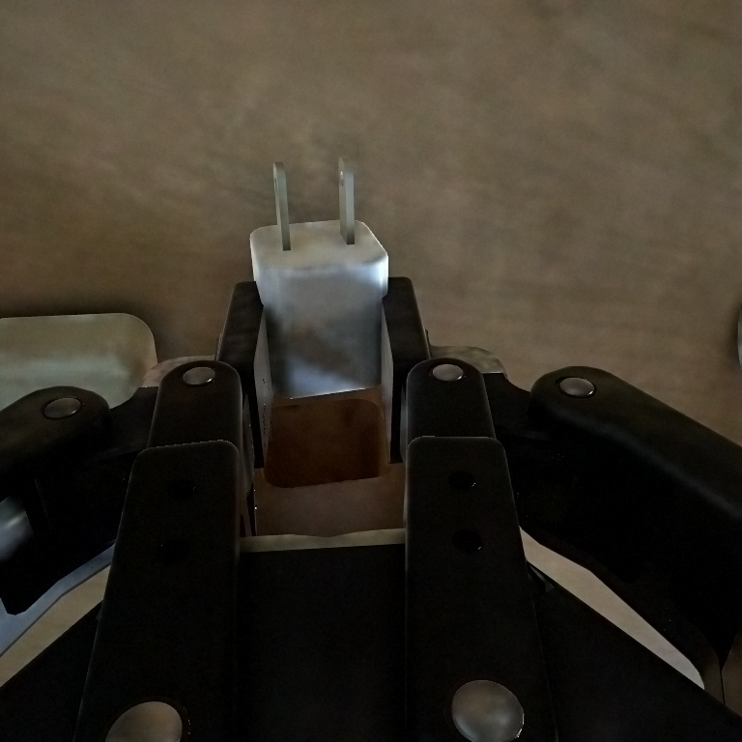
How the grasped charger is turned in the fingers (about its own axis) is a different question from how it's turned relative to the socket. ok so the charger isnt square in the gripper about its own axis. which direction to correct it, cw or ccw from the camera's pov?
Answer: cw
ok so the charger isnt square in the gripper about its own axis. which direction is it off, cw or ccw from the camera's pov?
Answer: ccw
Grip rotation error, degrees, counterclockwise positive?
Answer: +11°
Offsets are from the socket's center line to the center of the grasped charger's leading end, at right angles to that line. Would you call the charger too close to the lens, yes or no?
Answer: No
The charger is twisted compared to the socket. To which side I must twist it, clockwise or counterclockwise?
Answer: Clockwise
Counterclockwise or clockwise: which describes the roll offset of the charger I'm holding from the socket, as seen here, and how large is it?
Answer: Counterclockwise, 4°.
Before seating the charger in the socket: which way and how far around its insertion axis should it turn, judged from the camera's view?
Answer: clockwise 4°
